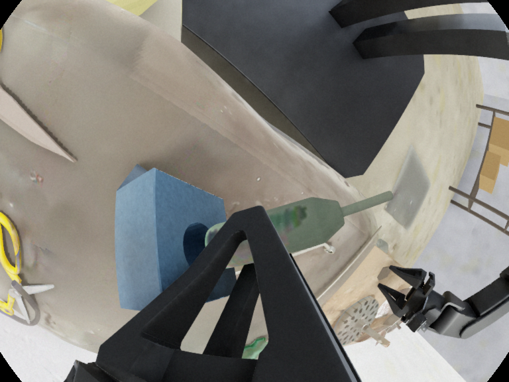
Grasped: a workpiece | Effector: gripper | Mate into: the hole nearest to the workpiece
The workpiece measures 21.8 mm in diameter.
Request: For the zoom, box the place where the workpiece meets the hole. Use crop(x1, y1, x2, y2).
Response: crop(160, 102, 440, 382)
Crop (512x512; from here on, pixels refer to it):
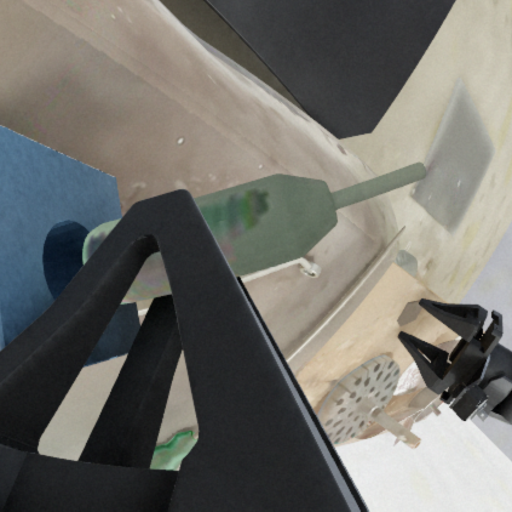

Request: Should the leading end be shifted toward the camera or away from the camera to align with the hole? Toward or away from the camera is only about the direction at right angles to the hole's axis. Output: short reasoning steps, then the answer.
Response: Leading end at (104, 266), hole at (78, 269)
Gap along the axis ≈ 1.7 mm
Pushed straight in, it lands at (98, 267)
Its miss has a component of 20.8 px away from the camera
Scale that way ≈ 2.24 px/mm
Offset = 20.8 / 2.24 = 9.3 mm
Answer: Toward

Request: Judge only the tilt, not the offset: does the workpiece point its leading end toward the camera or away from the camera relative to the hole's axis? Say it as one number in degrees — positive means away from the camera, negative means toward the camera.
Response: -2
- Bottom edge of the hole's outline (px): (90, 318)
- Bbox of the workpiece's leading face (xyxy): [80, 228, 124, 304]
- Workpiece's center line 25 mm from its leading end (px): (190, 244)
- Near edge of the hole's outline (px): (44, 276)
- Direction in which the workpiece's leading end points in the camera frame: [-0.90, 0.31, 0.30]
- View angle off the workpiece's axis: 58°
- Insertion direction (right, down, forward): [-0.89, 0.31, 0.32]
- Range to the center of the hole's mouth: 9.6 cm
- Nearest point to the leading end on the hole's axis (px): (83, 268)
